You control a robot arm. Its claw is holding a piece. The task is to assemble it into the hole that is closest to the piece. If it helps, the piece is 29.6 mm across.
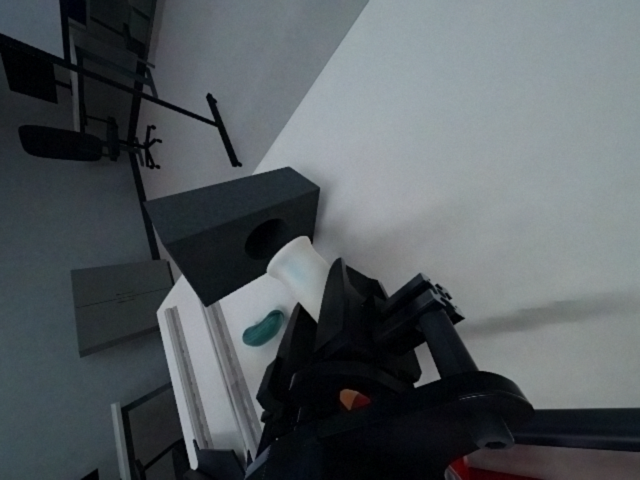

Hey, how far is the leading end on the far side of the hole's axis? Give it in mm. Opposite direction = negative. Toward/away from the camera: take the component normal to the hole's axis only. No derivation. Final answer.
-9

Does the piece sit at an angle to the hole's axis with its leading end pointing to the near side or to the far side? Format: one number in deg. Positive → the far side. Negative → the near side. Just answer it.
-13.2

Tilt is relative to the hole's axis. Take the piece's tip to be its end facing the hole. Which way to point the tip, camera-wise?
Away from the camera.

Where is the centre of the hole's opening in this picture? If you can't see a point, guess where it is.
(269, 240)

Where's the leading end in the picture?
(288, 254)

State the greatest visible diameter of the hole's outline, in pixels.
52 px

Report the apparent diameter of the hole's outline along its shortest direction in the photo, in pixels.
32 px

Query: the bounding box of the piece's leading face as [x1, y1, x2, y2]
[265, 235, 307, 273]

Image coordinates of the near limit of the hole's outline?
(256, 227)

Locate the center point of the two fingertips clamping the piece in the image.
(334, 288)

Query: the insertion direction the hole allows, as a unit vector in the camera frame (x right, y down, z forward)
[-0.67, -0.58, 0.46]

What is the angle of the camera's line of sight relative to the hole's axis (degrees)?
51.7 degrees

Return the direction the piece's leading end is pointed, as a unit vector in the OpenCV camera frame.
[-0.69, -0.68, 0.25]

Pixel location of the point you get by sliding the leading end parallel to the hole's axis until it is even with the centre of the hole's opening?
(265, 231)
